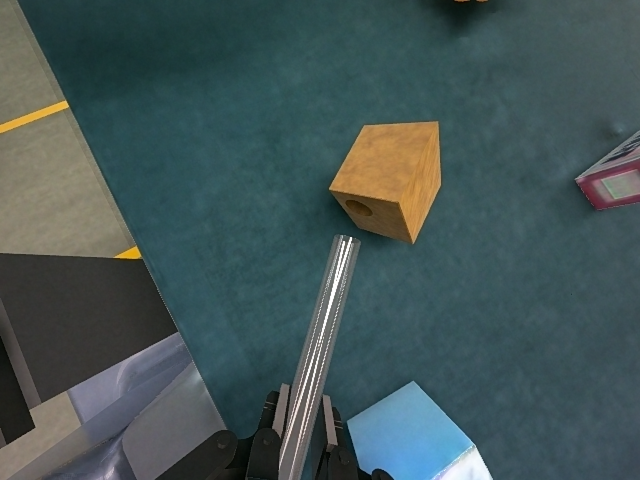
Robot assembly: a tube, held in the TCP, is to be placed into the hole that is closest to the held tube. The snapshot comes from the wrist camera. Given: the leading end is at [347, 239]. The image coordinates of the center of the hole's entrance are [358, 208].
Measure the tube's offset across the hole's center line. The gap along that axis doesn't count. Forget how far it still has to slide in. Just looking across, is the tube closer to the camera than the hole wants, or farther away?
closer

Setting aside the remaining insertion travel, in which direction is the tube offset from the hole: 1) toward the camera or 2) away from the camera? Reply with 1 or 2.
1

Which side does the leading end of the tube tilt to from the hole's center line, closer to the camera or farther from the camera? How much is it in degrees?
Farther, 1°

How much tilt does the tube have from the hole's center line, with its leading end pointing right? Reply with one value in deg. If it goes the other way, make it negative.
-12

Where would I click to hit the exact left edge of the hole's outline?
[345, 201]

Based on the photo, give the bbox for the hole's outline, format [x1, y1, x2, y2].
[345, 199, 372, 216]

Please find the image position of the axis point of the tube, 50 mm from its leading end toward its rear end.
[329, 307]

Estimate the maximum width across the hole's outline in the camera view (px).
30 px

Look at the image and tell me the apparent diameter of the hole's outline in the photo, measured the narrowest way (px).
11 px

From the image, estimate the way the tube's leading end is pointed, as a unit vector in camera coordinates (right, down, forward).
[0.28, -0.94, 0.18]

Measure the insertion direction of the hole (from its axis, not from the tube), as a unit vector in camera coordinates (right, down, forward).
[0.47, -0.87, 0.15]

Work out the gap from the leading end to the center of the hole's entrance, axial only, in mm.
27.0 mm

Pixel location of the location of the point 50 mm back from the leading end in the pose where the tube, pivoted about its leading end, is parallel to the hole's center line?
[315, 301]
